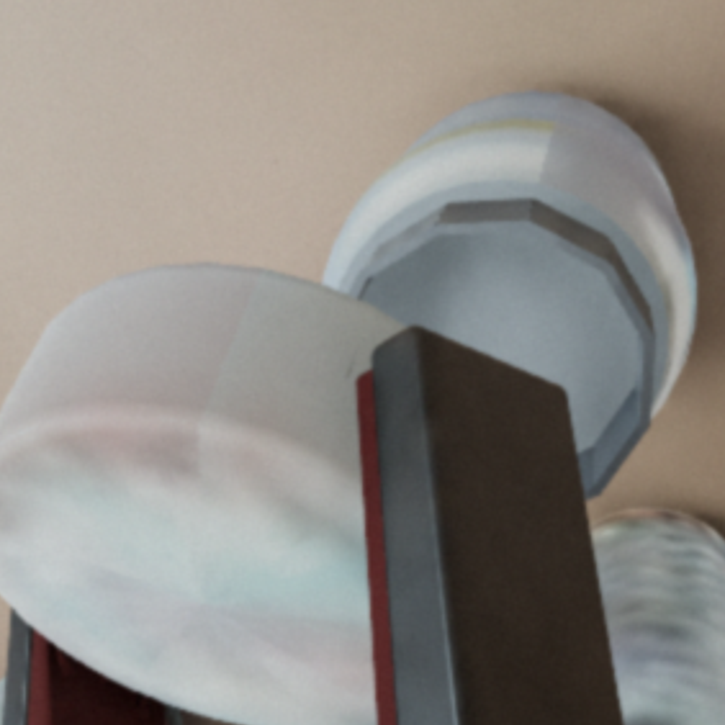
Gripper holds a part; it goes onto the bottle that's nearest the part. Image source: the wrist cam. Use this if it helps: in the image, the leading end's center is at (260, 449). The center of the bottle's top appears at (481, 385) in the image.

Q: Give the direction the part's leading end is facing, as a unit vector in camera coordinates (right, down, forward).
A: [0.30, -0.77, 0.56]
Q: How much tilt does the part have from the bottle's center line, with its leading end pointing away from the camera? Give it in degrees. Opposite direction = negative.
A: -26
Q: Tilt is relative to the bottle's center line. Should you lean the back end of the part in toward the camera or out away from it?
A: toward
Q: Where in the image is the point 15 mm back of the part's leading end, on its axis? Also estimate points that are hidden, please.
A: (220, 562)
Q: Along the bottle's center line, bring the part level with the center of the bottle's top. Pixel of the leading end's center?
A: (343, 327)
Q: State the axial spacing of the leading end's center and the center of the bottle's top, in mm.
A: 47.1 mm
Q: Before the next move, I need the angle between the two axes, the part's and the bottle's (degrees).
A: 27 deg
